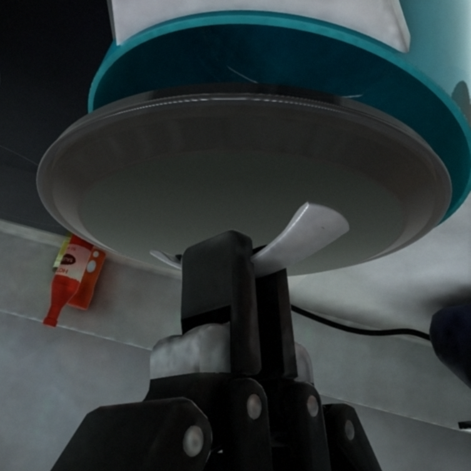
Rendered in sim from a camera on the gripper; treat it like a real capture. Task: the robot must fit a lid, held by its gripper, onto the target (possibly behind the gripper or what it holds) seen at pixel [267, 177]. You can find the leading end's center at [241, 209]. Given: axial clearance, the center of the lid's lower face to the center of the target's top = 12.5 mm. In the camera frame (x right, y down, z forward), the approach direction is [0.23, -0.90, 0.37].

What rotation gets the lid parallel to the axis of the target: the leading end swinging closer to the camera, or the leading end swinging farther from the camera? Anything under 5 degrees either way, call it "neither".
neither
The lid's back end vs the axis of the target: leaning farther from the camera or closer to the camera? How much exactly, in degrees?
farther, 1 degree
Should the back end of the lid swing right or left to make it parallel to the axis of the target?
left
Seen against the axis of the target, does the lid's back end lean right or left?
right
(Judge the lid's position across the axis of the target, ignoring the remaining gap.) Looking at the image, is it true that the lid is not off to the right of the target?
Yes
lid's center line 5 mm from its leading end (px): [240, 224]
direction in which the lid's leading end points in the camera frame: [0.04, -0.93, 0.35]
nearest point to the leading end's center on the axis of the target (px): [259, 213]
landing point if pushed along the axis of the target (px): [249, 174]
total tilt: 11 degrees
